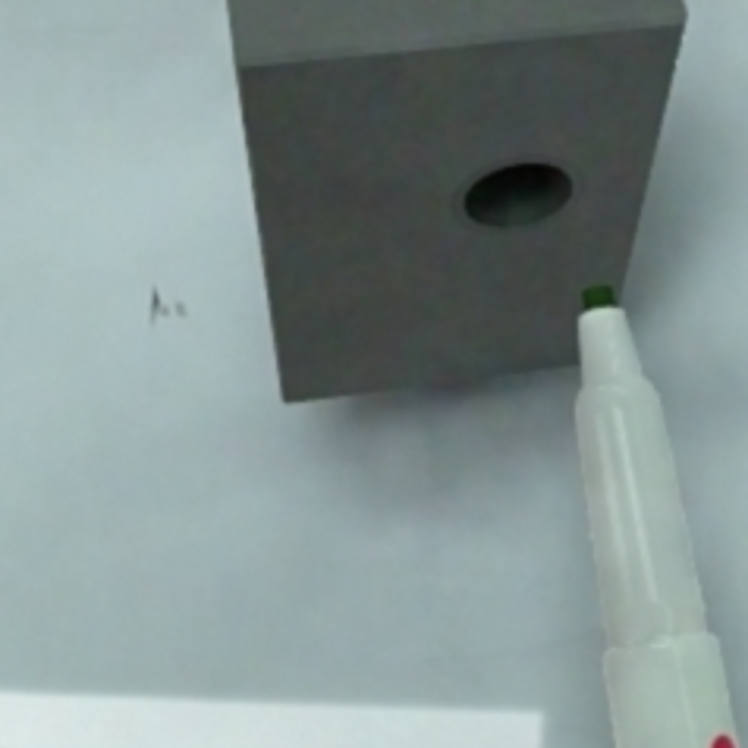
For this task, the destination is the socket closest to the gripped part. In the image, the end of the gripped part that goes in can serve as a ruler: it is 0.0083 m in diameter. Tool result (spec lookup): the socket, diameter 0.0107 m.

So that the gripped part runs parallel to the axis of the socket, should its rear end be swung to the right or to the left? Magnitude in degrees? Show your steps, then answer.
Leading end at [597, 291]
30 mm back along its center line: [653, 615]
If it were straight, that would be at [672, 600]
The difference has a component of 21.1 px to the left
At about 12.0 px/mm, that's 21.1 / 12.0 = 1.8 mm
Its rear end leans asin(1.8 / 30) = 3° that way, so its leading end points to the right
Answer: Right, 3°
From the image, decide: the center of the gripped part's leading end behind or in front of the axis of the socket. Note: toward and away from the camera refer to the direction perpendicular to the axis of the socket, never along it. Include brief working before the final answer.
Leading end at [597, 291], socket at [518, 196]
Gap along the axis ≈ 13.5 mm
Pushed straight in, it lands at [567, 172]
Its miss has a component of 12.4 px toward the viewer
Scale that way ≈ 5.81 px/mm
Offset = 12.4 / 5.81 = 2.1 mm
Answer: In front
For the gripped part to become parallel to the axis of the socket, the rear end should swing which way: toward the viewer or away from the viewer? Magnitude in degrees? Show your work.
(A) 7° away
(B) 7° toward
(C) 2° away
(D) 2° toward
Leading end at [597, 291]
30 mm back along its center line: [653, 615]
If it were straight, that would be at [672, 600]
The difference has a component of 14.2 px away from the viewer
At about 3.72 px/mm, that's 14.2 / 3.72 = 3.8 mm
Its rear end leans asin(3.8 / 30) = 7° that way, so its leading end points toward the viewer
Answer: B
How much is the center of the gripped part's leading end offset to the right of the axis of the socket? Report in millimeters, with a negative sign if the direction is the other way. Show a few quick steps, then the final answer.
Leading end at [597, 291], socket at [518, 196]
Gap along the axis ≈ 13.5 mm
Pushed straight in, it lands at [567, 172]
Its miss has a component of 53.4 px to the right
Scale that way ≈ 10.42 px/mm
Offset = 53.4 / 10.42 = 5.1 mm
Answer: 5.1
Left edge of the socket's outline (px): [464, 209]
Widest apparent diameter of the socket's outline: 111 px
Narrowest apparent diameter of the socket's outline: 62 px
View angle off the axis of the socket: 56°
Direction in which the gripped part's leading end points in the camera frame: [-0.15, -0.92, 0.35]
